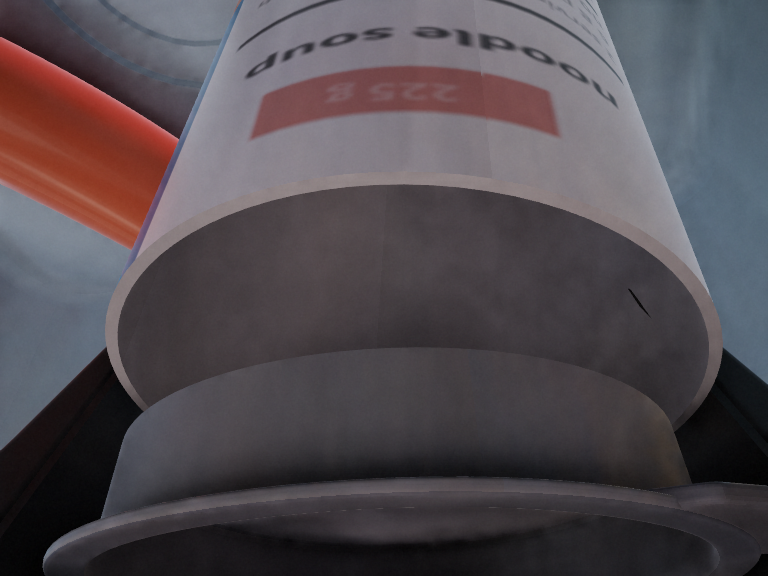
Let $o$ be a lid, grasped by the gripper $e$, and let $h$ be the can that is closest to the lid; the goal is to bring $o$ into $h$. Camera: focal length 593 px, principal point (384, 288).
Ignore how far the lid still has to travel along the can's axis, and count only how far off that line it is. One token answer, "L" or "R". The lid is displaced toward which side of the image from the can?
L

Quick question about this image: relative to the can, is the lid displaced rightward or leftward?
It's displaced leftward.

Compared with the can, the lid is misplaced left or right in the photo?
Left

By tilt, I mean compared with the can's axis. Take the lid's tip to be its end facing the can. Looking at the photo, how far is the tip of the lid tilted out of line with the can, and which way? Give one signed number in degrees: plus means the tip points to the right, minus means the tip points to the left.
-4°

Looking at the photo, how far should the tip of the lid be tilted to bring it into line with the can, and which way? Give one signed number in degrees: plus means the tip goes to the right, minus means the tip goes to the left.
4°

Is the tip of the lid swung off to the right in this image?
No.

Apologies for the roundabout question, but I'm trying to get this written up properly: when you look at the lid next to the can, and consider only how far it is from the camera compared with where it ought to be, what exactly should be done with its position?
Move it closer to the camera

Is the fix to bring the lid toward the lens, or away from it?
Toward the lens, 8.9 mm.

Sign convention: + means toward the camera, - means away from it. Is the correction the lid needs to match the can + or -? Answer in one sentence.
The correction is +.

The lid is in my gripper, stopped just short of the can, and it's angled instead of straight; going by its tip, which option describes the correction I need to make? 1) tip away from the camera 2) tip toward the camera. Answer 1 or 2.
1

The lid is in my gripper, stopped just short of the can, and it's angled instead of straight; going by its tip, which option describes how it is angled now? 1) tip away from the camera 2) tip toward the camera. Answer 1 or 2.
2

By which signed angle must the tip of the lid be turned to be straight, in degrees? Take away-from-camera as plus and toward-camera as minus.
+4°
